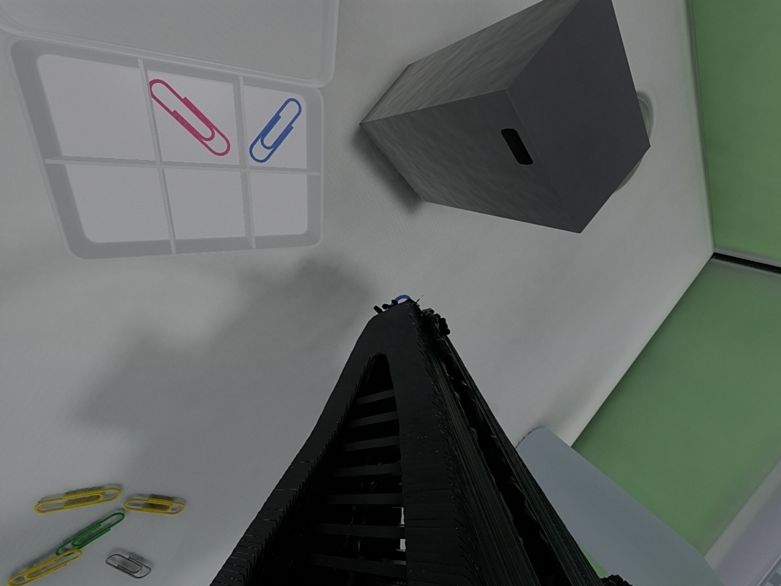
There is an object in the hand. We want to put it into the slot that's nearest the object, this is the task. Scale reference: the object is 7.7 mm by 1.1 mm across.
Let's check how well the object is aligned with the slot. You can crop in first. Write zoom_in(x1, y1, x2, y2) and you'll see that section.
zoom_in(320, 40, 620, 340)
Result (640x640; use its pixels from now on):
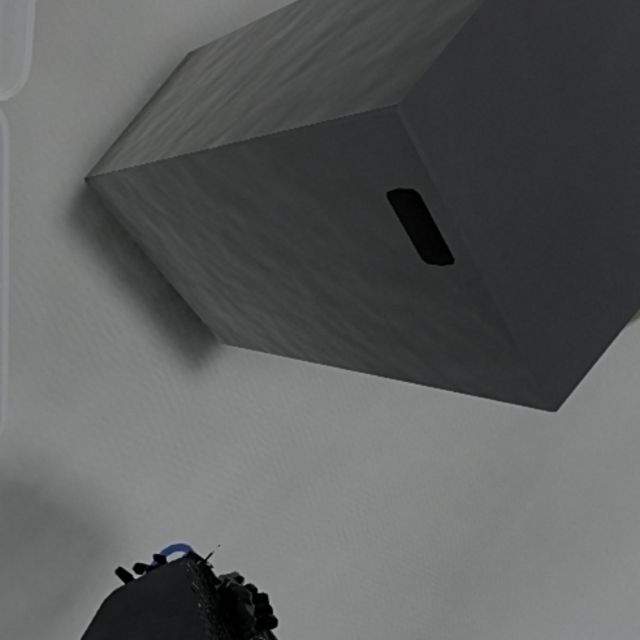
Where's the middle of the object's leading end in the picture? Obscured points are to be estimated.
(190, 545)
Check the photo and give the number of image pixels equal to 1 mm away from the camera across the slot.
5.0
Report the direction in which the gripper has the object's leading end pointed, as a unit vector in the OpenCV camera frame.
[0.57, -0.82, -0.05]
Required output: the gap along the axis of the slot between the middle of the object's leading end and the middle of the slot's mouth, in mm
45.9 mm
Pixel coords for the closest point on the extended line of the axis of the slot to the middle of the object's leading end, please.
(176, 528)
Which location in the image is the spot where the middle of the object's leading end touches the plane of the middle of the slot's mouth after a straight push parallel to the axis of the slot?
(407, 279)
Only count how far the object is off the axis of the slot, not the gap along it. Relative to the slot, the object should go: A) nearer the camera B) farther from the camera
A
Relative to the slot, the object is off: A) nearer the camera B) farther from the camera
B
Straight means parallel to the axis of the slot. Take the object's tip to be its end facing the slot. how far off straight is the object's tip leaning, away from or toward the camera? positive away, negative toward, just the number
-4.0°
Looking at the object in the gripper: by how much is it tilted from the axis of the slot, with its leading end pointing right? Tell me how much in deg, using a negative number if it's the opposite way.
-4.0
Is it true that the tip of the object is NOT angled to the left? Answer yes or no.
no
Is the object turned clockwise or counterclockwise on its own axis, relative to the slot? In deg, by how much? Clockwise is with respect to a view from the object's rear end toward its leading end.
clockwise, 9.8°
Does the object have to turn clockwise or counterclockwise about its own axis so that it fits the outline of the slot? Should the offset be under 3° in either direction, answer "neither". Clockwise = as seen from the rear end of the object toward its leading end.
counterclockwise
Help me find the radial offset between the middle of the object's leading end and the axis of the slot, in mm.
11.1 mm
